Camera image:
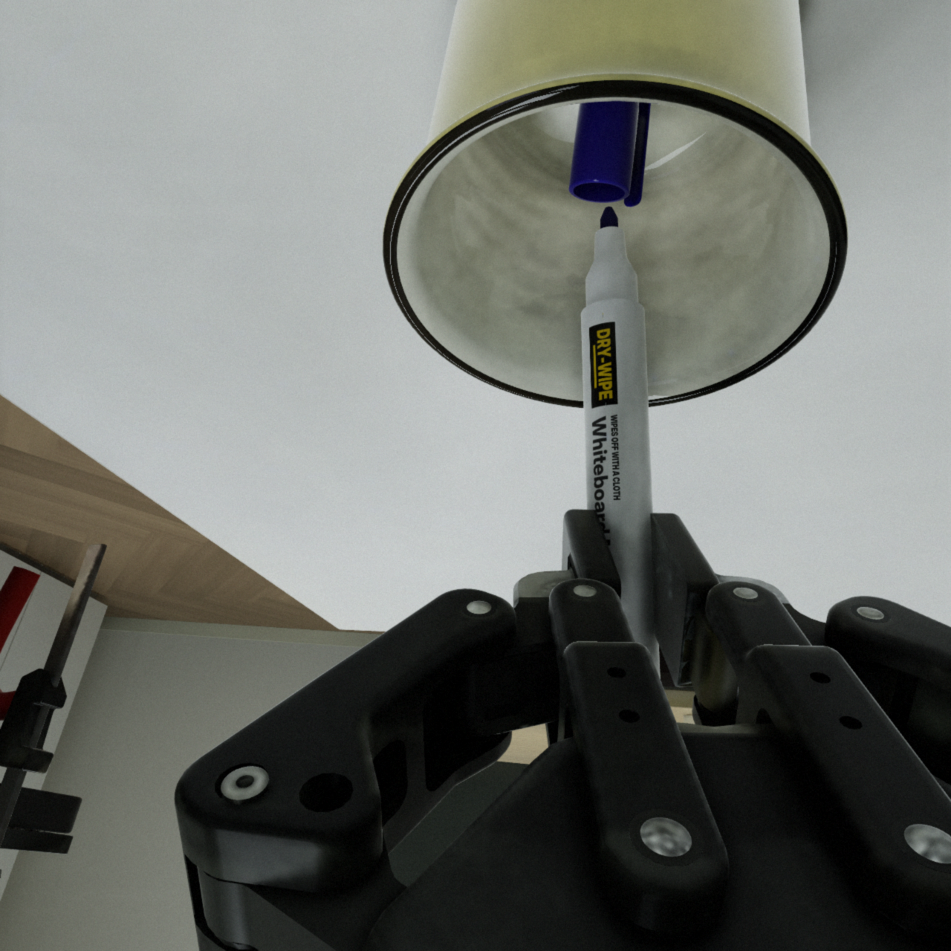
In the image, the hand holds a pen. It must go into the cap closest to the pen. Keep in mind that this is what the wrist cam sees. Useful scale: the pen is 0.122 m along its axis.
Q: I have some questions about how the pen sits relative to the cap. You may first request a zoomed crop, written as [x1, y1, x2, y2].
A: [550, 140, 730, 320]
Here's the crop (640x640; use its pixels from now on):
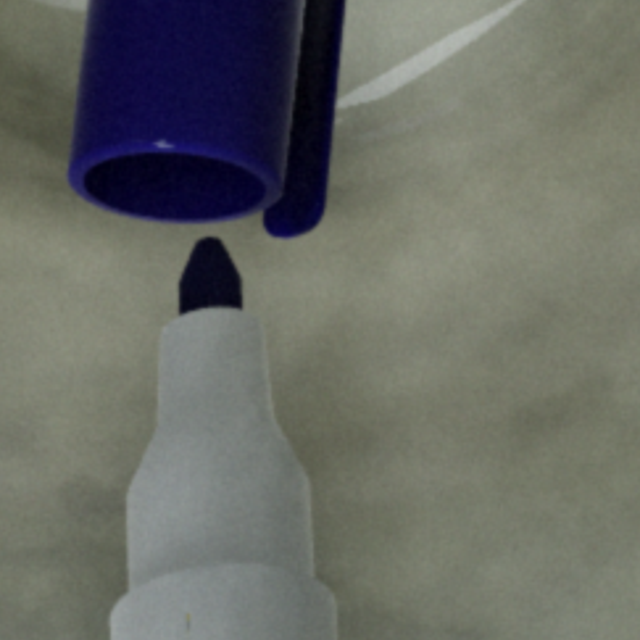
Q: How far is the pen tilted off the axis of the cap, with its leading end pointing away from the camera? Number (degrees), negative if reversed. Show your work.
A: If it were straight, the pen would be seen about 71° from end-on
It's seen about 58° from end-on
Its tail end leans 71 - 58 = 13° nearer to the camera, so its leading end points further from the camera
Answer: 13
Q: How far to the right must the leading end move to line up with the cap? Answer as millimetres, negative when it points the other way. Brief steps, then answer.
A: Leading end at (208,238), cap at (173,186)
Gap along the axis ≈ 5.3 mm
Pushed straight in, it lands at (217,163)
Its miss has a component of 40.2 px to the right
Scale that way ≈ 14.09 px/mm
Offset = 40.2 / 14.09 = 2.9 mm
Answer: -2.9
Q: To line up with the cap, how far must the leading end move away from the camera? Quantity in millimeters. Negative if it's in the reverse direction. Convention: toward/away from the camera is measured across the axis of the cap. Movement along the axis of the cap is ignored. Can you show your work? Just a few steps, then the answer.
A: Leading end at (208,238), cap at (173,186)
Gap along the axis ≈ 5.3 mm
Pushed straight in, it lands at (217,163)
Its miss has a component of 25.6 px nearer to the camera
Scale that way ≈ 5.11 px/mm
Offset = 25.6 / 5.11 = 5.0 mm
Answer: 5.0
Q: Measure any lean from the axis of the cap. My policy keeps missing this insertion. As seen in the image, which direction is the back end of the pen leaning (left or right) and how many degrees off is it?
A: Right, 8 degrees
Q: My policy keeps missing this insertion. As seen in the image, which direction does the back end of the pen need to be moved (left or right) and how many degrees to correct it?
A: Left, 8 degrees
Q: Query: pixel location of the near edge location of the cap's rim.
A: (177,152)
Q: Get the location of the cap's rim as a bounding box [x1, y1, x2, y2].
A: [83, 152, 265, 218]
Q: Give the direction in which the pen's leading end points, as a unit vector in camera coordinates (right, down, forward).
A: [0.01, -0.98, 0.22]
